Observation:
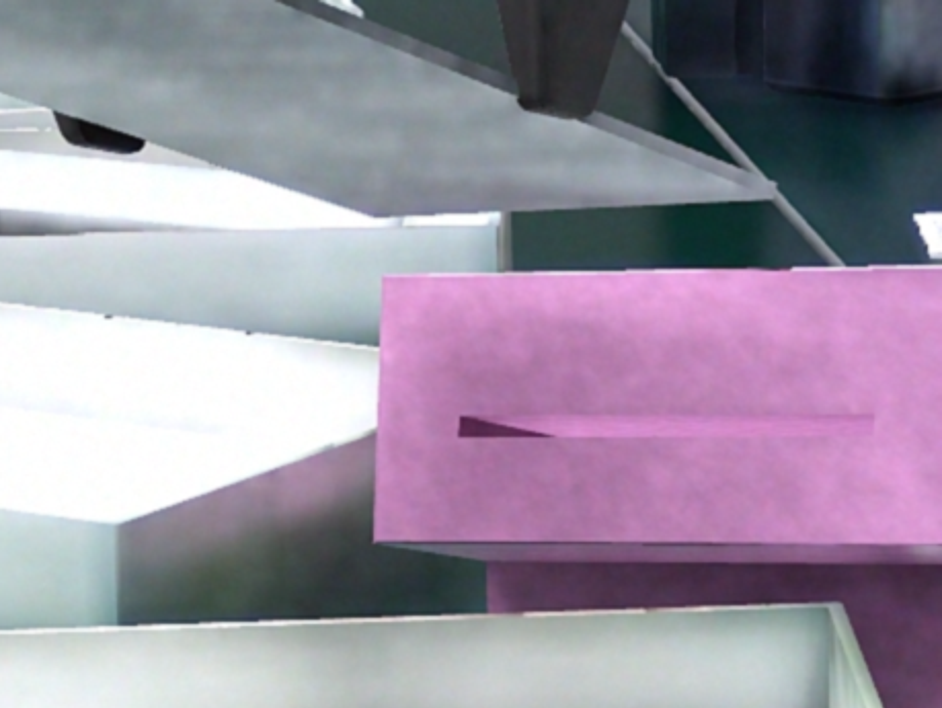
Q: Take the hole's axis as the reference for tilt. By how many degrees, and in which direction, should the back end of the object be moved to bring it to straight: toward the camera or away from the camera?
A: 5°, toward the camera

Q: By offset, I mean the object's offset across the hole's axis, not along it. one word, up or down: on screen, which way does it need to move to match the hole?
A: down

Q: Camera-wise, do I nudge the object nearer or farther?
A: nearer
